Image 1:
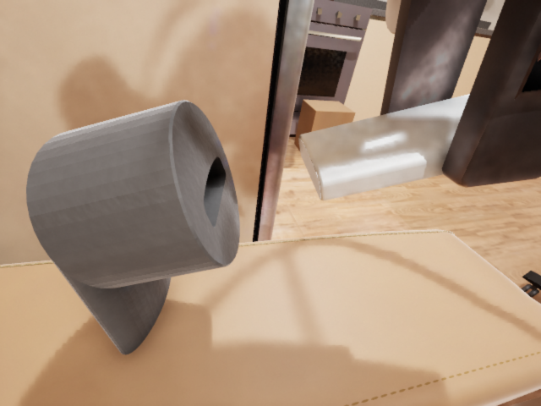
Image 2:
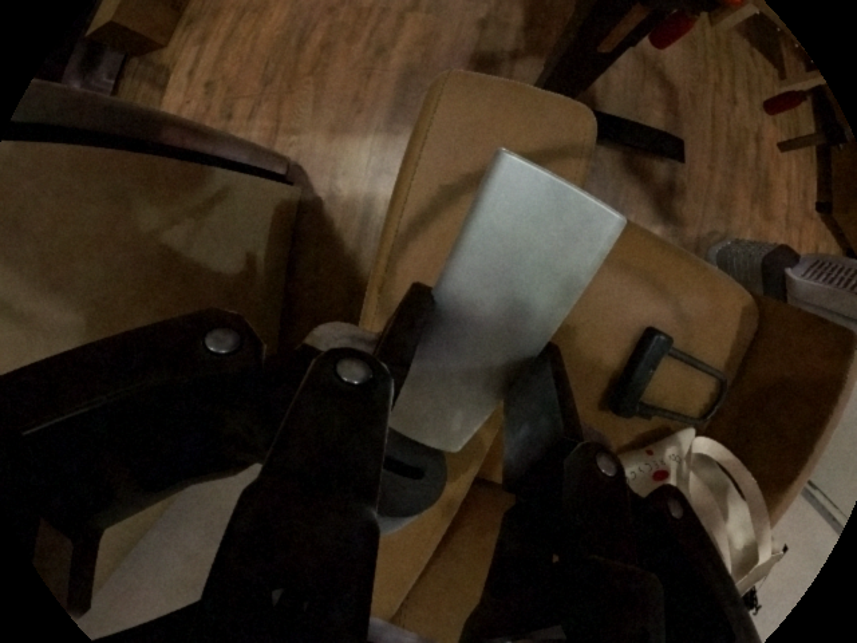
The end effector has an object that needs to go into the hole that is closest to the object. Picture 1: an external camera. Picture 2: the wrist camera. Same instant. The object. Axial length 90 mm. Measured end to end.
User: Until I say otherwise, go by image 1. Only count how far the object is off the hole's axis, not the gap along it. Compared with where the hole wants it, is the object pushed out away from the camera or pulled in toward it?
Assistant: Pulled in
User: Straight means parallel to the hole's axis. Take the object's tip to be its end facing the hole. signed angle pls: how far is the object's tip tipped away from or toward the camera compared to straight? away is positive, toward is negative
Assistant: -2°
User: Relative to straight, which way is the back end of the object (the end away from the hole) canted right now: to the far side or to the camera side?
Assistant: Far side
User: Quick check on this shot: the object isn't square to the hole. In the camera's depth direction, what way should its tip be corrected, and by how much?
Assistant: Away from the camera, 2°
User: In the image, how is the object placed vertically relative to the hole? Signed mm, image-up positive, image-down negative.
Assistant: +0.9 mm
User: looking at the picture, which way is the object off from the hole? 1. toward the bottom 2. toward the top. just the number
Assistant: 2
